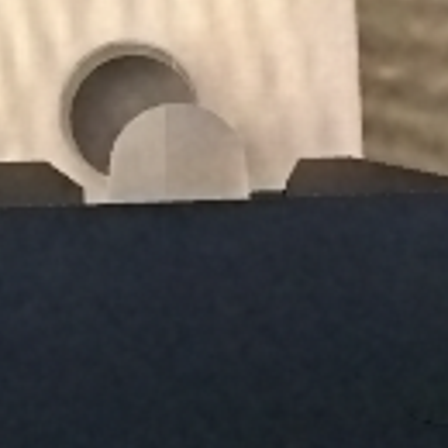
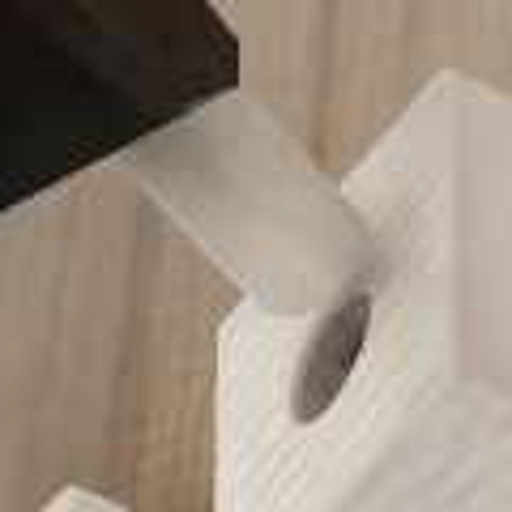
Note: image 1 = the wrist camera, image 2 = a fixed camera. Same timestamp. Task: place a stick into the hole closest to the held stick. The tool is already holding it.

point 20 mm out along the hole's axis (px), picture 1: (120, 98)
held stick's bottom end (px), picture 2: (315, 264)
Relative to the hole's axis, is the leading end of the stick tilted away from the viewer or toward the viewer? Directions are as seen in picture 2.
away
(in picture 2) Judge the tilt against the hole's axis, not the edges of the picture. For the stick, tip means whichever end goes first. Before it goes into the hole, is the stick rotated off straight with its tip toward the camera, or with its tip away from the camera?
It's rotated with its tip away from the camera.
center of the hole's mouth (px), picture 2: (326, 354)
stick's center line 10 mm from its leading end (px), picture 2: (225, 173)
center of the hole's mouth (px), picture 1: (129, 111)
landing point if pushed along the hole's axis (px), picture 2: (359, 285)
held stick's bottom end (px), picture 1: (178, 165)
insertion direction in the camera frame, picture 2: [0.84, 0.38, 0.39]
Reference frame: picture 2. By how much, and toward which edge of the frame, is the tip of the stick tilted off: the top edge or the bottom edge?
17° toward the bottom edge
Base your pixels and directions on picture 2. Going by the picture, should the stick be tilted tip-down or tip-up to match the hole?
tip-up
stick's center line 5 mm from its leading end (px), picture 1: (177, 192)
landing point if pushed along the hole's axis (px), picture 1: (178, 166)
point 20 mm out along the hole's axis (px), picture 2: (67, 233)
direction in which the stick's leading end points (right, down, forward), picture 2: [0.58, 0.56, 0.59]
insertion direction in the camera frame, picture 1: [0.06, 0.00, 1.00]
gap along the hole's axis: 3.5 mm
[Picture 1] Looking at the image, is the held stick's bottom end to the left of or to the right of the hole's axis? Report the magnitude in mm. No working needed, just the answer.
3.4 mm right
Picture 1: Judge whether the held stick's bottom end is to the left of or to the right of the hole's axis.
right
